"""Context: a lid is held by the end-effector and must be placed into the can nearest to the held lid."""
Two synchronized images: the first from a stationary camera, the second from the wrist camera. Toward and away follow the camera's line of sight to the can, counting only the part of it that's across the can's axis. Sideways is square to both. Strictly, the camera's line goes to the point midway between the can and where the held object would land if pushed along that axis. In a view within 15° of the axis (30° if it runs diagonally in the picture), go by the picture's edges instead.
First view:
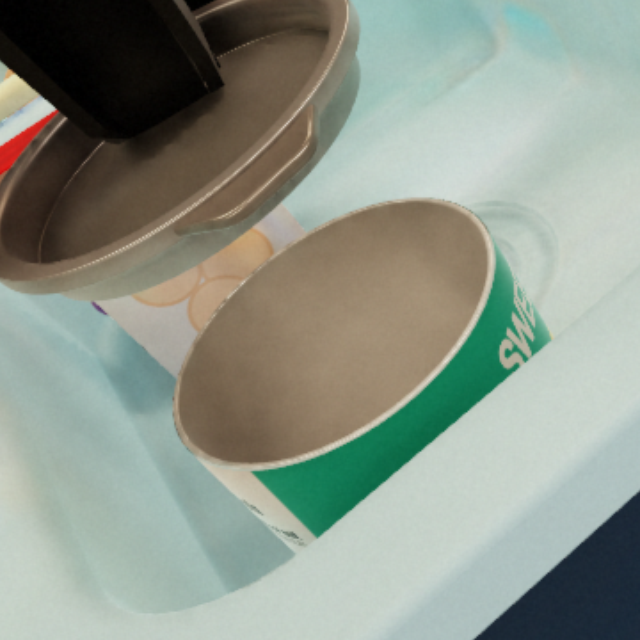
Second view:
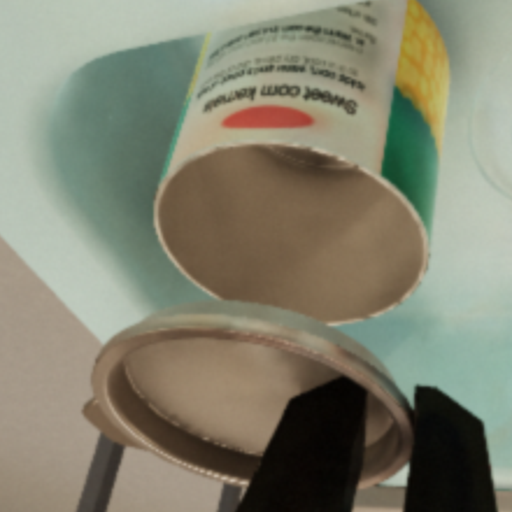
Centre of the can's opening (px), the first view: [330, 319]
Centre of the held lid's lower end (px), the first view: [201, 159]
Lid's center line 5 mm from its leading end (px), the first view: [178, 133]
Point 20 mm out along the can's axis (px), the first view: [260, 232]
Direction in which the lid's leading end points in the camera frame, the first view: [0.42, 0.63, 0.65]
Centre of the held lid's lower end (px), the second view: [261, 387]
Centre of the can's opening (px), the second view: [289, 248]
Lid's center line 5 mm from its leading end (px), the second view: [256, 409]
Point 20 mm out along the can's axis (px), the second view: [273, 325]
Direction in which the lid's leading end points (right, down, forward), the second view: [0.17, -0.86, 0.47]
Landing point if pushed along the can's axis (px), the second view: [291, 248]
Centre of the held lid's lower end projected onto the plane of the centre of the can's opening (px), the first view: [329, 318]
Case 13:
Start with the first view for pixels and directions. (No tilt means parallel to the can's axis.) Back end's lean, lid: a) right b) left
b
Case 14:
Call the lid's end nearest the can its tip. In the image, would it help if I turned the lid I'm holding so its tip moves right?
No
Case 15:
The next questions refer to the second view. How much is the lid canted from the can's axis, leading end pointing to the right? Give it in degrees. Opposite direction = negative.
1
